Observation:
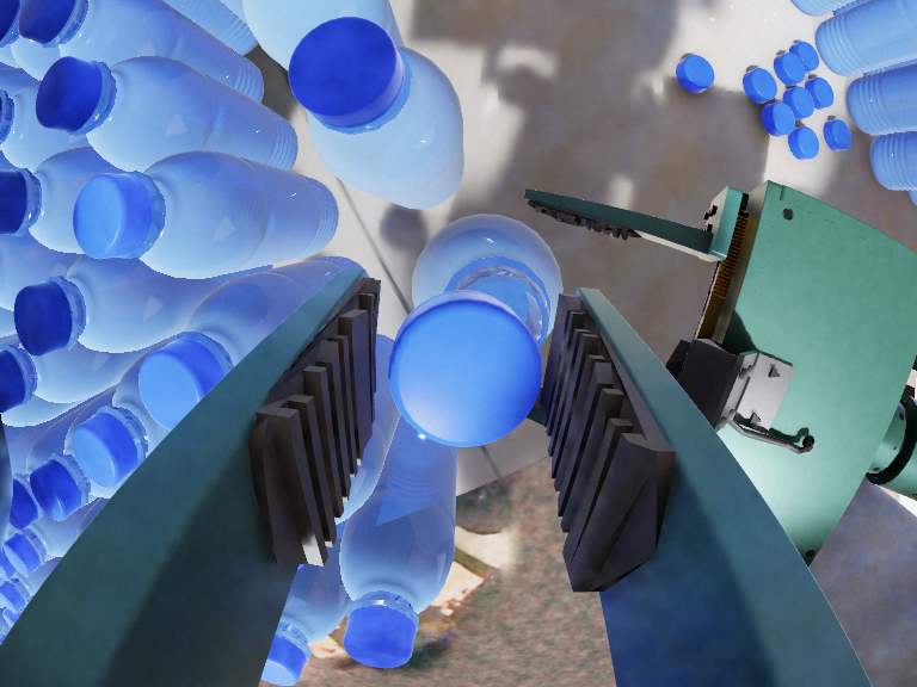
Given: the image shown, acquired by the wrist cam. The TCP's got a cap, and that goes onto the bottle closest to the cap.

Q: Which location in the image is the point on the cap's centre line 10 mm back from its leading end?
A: (465, 373)

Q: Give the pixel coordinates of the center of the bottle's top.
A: (500, 324)

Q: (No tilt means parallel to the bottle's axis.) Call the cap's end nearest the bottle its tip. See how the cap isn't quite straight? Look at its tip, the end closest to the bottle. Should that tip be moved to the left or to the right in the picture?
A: Right

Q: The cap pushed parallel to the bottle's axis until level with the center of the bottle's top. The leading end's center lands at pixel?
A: (462, 339)

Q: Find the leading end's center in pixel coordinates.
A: (462, 360)

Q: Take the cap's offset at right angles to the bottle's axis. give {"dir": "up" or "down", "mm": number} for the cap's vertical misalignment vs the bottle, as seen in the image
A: {"dir": "down", "mm": 4.0}

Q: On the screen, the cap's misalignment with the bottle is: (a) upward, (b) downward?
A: (b) downward

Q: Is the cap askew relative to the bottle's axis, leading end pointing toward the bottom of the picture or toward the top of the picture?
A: Down

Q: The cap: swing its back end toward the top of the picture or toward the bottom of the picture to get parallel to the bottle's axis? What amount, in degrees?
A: 3° down

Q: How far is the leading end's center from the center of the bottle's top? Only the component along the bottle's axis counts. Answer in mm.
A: Unclear when looking along the axis: about 7 to 19 mm. A look from the side would settle it.

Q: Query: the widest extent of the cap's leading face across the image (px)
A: 139

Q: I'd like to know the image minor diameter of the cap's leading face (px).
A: 133

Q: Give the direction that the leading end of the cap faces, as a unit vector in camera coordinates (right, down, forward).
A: [-0.05, -0.21, 0.98]

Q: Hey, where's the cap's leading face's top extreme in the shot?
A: (462, 289)
